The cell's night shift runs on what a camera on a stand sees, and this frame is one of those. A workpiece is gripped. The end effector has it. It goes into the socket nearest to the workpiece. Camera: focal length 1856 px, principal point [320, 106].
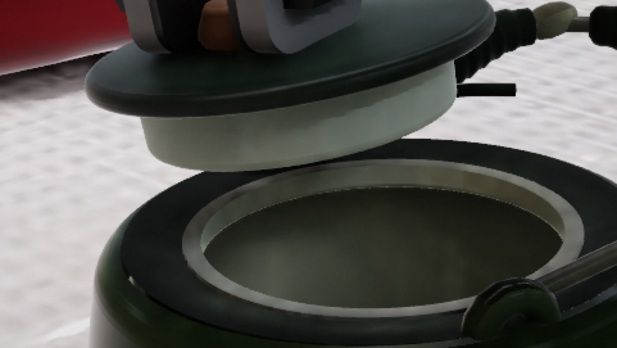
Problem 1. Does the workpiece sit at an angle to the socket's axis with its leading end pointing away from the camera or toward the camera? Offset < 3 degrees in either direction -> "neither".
toward
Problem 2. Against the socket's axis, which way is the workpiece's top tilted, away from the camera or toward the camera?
away
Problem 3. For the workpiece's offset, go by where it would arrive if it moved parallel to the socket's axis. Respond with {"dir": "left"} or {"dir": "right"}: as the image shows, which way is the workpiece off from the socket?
{"dir": "left"}
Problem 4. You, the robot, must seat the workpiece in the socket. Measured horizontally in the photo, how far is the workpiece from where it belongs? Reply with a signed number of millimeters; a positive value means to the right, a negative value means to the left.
-11.2 mm
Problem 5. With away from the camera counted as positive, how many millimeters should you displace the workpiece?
-8.5 mm
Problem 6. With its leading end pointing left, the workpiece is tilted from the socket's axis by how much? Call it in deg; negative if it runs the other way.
-7
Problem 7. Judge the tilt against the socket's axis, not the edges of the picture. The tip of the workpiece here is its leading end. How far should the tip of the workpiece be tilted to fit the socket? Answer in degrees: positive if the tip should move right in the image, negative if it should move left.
-7°
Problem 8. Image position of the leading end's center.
[303, 122]
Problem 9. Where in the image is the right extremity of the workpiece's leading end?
[458, 96]
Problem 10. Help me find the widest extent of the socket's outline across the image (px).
364 px
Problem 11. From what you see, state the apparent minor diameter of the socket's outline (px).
142 px
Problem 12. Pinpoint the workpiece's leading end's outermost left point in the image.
[149, 148]
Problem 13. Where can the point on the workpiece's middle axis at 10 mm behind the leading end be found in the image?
[291, 58]
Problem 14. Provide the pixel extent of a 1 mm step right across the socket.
6.7
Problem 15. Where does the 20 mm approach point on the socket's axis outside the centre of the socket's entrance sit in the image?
[377, 100]
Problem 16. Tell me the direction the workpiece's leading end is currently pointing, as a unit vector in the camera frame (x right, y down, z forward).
[0.17, 0.95, 0.25]
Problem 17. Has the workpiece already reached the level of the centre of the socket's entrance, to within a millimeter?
no
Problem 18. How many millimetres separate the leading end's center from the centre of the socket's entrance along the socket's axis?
14.1 mm
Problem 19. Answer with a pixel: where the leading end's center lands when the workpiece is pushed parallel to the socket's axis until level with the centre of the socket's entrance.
[307, 209]
